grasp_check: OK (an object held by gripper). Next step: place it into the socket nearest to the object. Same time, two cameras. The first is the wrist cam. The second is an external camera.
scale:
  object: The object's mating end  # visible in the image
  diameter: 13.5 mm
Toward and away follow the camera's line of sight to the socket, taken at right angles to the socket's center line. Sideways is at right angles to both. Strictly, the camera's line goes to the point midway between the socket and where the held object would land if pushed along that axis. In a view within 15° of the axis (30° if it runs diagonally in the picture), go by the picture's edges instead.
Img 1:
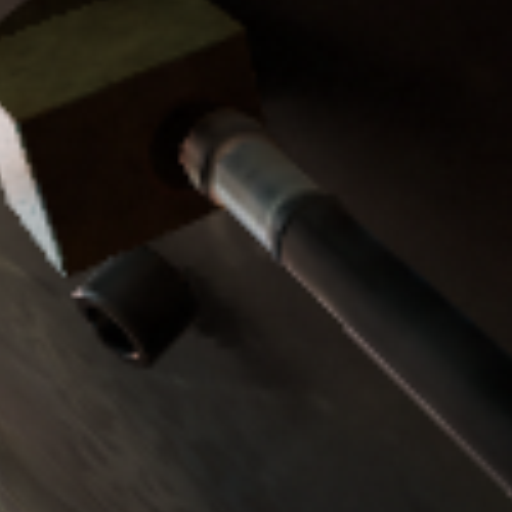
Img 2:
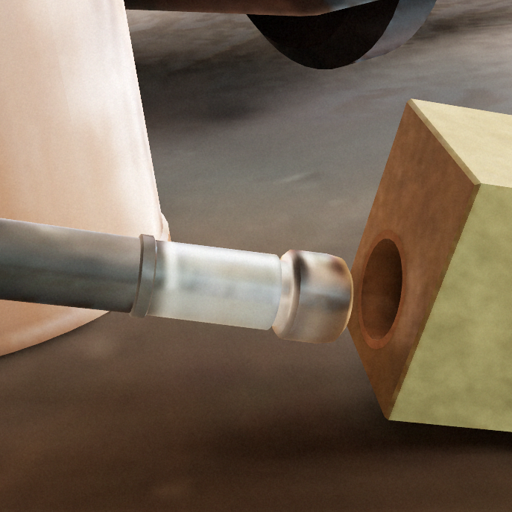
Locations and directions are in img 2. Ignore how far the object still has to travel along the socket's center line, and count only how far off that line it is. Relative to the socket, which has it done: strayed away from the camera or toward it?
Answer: toward
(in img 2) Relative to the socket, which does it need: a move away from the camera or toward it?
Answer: away
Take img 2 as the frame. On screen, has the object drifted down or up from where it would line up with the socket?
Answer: Down
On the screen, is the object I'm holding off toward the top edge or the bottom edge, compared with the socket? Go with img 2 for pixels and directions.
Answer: bottom
